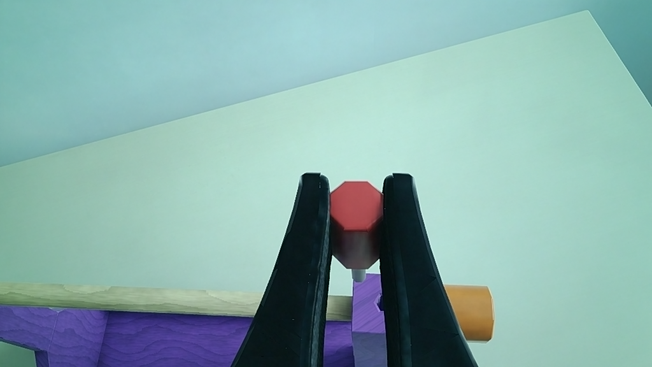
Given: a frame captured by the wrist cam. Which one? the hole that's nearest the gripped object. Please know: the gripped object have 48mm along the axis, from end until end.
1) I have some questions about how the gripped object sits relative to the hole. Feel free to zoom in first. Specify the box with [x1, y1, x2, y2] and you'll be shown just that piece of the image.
[300, 230, 420, 350]
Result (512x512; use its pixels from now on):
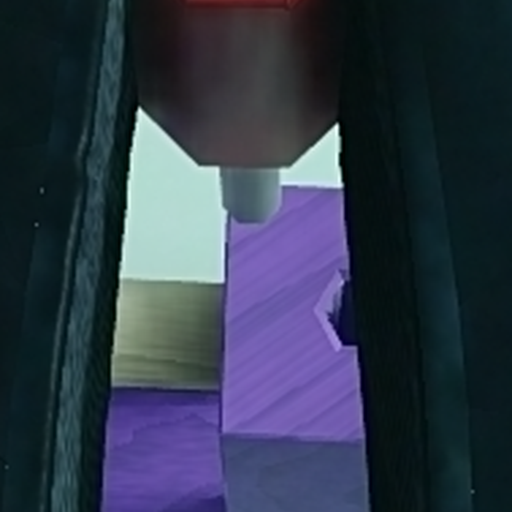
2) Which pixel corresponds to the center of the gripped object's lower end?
[251, 211]
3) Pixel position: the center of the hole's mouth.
[361, 311]
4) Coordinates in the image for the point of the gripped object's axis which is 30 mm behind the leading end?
[244, 31]
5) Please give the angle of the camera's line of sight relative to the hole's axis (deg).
13 degrees
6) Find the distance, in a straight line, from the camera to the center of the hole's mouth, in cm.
20.7 cm
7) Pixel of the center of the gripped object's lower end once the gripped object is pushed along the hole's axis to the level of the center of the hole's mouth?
[255, 344]
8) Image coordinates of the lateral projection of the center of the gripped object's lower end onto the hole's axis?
[382, 171]
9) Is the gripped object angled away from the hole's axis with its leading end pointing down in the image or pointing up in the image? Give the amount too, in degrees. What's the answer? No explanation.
Down, 5 degrees
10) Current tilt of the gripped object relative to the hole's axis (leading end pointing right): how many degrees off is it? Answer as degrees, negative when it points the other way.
0
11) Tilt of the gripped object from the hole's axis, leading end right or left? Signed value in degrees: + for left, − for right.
0
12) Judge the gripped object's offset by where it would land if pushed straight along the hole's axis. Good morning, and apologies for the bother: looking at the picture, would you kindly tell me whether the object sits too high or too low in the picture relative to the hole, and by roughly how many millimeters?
Too low, by 2.7 mm
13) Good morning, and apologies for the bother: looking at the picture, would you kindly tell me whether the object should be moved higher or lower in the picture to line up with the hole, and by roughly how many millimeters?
Higher, by 2.7 mm
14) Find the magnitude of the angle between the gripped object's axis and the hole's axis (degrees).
5 degrees
